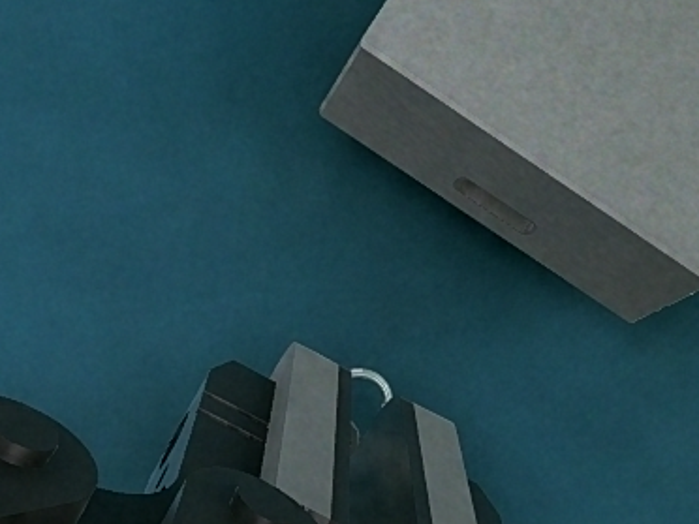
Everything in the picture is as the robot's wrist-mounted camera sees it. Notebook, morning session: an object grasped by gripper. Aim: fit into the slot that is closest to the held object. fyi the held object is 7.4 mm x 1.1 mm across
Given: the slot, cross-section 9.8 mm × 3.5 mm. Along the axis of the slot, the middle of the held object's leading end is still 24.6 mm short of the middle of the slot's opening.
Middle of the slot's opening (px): [494, 206]
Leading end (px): [376, 372]
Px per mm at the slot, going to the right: 8.8
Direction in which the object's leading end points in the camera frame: [0.51, -0.83, -0.22]
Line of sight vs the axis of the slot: 63°
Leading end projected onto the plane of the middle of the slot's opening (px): [481, 196]
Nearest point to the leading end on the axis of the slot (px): [390, 383]
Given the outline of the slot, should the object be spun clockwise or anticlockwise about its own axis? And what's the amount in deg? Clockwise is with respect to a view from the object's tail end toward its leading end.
Anticlockwise, 5°
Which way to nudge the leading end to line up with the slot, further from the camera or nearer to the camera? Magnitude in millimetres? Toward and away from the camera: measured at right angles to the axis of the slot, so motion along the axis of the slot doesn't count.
Further, 0.6 mm
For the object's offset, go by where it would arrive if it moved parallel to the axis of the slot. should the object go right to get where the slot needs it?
yes
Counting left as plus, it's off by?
1.9 mm
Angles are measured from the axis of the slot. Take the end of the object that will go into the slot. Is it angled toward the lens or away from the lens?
Toward the lens
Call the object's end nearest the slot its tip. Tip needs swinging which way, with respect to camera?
Away from the camera.
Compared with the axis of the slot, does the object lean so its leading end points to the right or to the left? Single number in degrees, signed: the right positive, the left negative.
2
